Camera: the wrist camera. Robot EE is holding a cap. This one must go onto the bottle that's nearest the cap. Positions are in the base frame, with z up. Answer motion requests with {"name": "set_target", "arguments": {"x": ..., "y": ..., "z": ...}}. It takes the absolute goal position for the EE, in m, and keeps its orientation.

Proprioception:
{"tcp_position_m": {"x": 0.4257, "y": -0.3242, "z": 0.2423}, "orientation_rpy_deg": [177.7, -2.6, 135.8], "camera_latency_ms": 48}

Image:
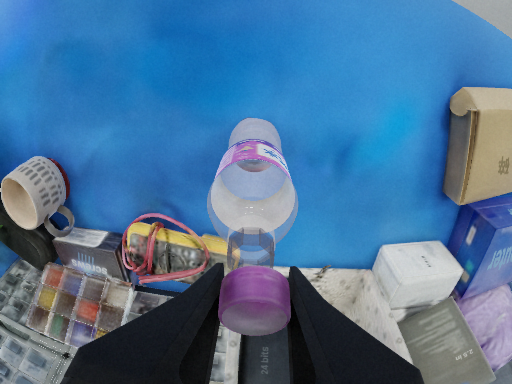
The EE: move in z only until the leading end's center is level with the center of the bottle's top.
{"name": "set_target", "arguments": {"x": 0.4257, "y": -0.3242, "z": 0.2248}}
